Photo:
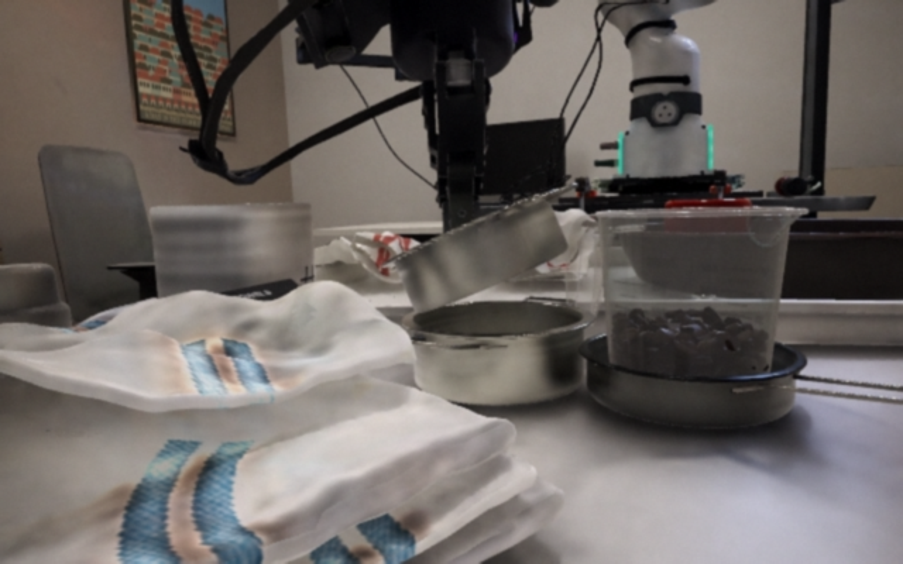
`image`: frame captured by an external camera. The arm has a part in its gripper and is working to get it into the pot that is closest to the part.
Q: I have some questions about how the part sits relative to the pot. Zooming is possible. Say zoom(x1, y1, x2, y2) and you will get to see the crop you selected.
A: zoom(350, 110, 650, 410)
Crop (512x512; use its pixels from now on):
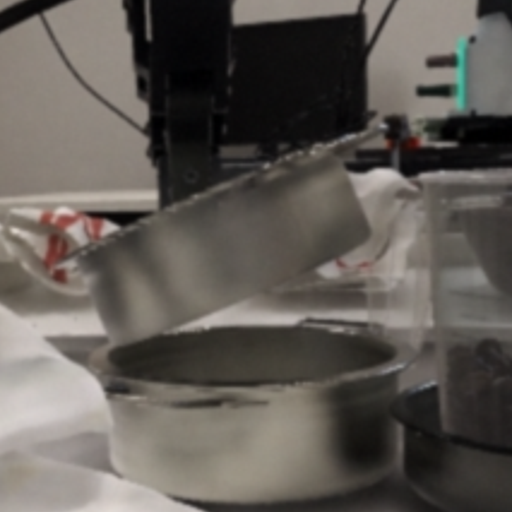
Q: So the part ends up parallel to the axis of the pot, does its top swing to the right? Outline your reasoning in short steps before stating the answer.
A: Lower end at (242, 292)
30 mm back along its center line: (203, 200)
If it were straight, that would be at (240, 192)
The difference has a component of 37.3 px to the left
At about 3.35 px/mm, that's 37.3 / 3.35 = 11.1 mm
Its top leans asin(11.1 / 30) = 22° that way, so its lower end points to the right
=> Yes
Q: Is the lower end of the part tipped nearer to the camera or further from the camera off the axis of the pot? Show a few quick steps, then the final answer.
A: If it were straight, the part would be seen about 83° from end-on
It's seen about 87° from end-on
Its top leans 87 - 83 = 4° further from the camera, so its lower end points nearer to the camera
=> Nearer
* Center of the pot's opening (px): (250, 349)
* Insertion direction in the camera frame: [0.03, 0.99, 0.13]
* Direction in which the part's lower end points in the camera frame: [0.39, 0.92, 0.03]
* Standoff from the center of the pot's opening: 17.4 mm
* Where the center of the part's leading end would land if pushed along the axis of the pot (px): (243, 349)
